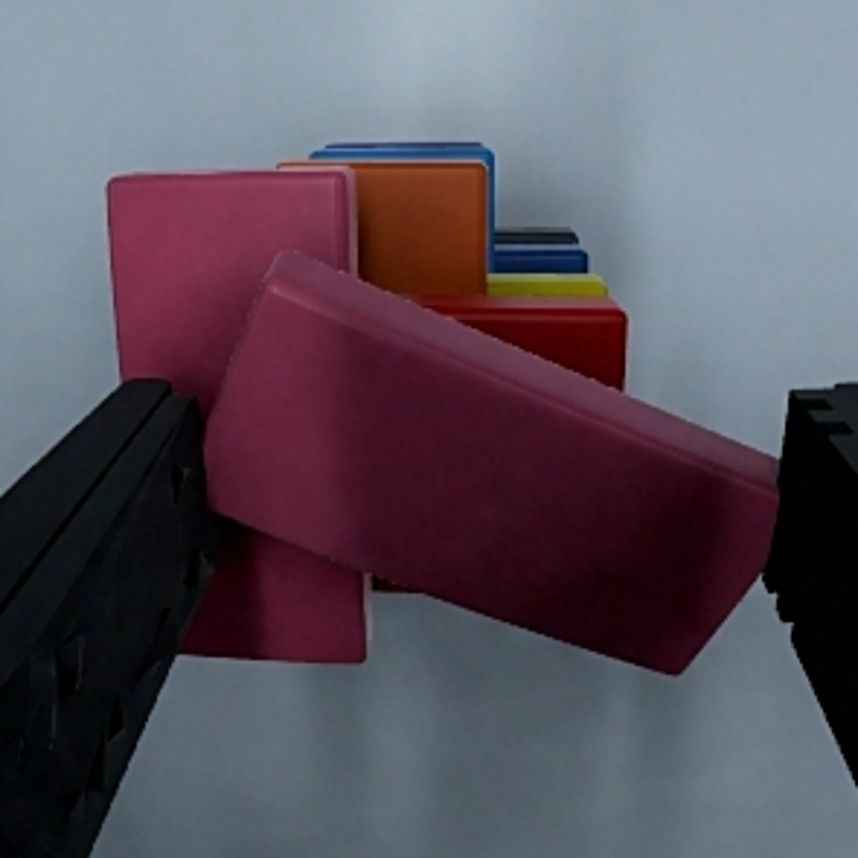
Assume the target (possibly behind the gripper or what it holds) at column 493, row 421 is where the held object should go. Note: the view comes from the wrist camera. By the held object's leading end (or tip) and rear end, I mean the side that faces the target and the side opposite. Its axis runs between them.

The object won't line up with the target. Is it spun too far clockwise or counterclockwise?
It's spun 24° too far clockwise.
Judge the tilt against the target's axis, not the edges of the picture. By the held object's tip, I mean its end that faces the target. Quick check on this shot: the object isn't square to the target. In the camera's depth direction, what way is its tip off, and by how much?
Toward the camera, 11°
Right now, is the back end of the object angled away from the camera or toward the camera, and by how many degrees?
Away from the camera, 11 degrees
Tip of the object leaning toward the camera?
Yes
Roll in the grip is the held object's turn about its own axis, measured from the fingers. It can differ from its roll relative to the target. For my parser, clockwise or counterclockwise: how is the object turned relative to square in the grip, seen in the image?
clockwise
